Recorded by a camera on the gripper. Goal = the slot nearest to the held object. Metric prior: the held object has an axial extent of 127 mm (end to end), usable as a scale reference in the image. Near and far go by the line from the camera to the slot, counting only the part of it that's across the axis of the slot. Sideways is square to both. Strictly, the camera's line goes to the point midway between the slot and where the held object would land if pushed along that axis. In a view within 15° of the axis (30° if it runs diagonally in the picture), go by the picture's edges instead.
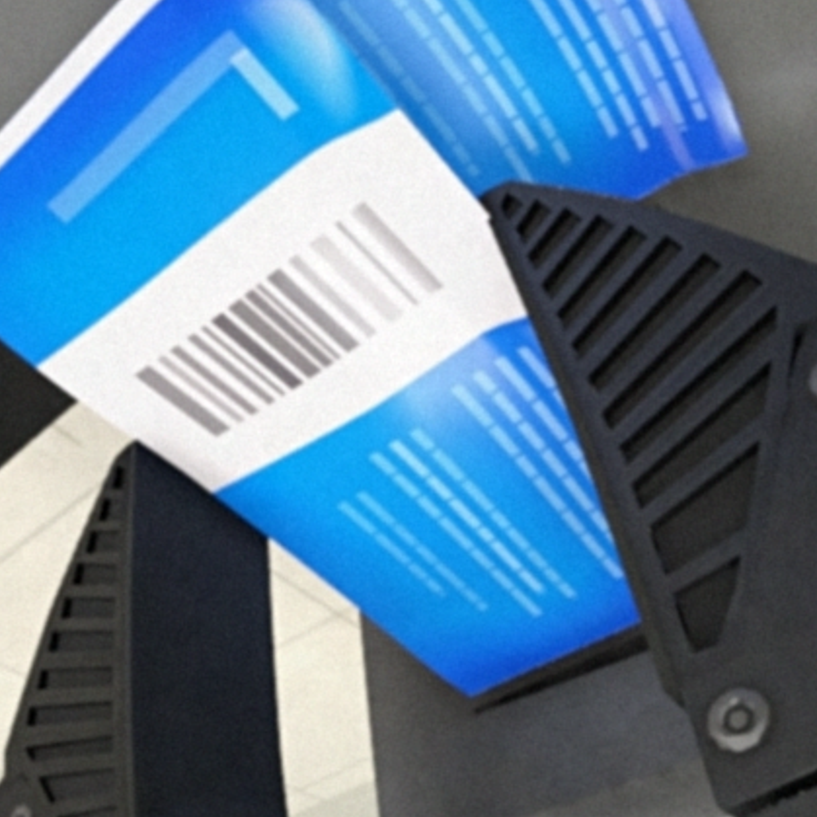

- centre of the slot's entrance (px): (609, 654)
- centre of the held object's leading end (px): (605, 638)
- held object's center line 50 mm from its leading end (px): (445, 482)
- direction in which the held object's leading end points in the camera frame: [0.54, 0.48, 0.69]
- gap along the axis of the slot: 4.0 mm
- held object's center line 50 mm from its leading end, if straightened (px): (462, 507)
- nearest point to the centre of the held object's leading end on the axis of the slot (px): (600, 646)
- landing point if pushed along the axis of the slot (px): (613, 646)
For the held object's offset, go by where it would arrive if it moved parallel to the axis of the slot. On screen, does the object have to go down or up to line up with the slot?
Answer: Down
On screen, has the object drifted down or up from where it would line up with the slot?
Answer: Up
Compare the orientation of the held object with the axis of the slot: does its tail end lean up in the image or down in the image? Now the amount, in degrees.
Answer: up, 1.2°
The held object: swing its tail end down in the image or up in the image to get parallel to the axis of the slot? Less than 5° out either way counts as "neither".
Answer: neither
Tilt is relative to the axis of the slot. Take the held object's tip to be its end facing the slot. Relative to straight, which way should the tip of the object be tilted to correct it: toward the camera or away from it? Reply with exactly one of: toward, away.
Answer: away
